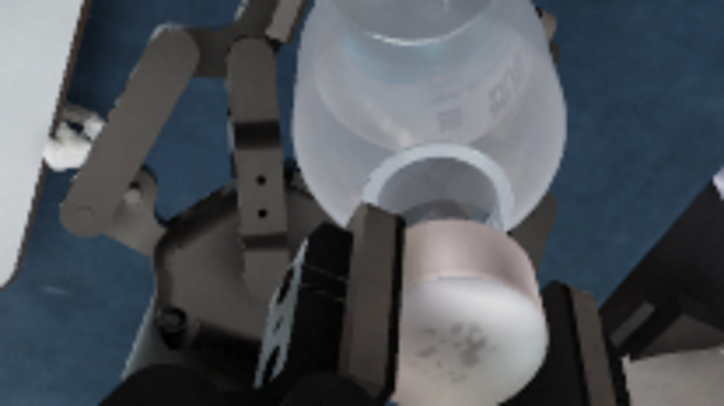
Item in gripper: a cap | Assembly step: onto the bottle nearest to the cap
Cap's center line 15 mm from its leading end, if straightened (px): [453, 357]
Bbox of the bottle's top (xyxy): [361, 144, 512, 264]
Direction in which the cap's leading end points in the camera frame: [-0.07, -0.63, 0.78]
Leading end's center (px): [447, 292]
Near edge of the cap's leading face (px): [439, 218]
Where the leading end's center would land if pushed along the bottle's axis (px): [435, 172]
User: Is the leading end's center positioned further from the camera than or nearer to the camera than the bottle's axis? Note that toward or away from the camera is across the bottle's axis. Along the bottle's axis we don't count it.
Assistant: Nearer
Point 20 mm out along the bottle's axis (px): [444, 274]
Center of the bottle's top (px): [437, 208]
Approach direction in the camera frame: [-0.07, -0.69, 0.72]
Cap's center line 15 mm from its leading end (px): [454, 351]
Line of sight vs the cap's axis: 39°
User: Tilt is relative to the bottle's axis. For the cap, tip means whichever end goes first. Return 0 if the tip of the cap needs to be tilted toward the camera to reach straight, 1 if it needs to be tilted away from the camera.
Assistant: 0
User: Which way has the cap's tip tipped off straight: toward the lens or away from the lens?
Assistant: Away from the lens, by 5°.
